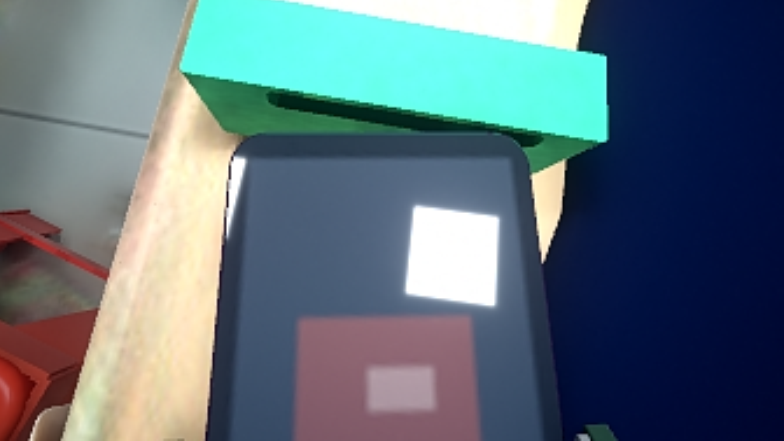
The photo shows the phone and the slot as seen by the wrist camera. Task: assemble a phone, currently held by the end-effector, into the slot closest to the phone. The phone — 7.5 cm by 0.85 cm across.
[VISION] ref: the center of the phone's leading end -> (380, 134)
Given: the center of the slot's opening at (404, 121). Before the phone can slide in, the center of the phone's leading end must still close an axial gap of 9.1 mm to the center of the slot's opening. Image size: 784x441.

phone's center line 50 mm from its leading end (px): (384, 348)
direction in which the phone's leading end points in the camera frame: [-0.01, -0.93, 0.36]
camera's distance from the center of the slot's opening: 15.0 cm
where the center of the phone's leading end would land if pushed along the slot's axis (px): (384, 101)

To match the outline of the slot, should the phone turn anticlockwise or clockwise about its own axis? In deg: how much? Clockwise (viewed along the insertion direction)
clockwise, 3 deg

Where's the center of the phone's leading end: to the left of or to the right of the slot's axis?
left

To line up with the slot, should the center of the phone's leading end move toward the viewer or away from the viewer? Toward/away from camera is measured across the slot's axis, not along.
away
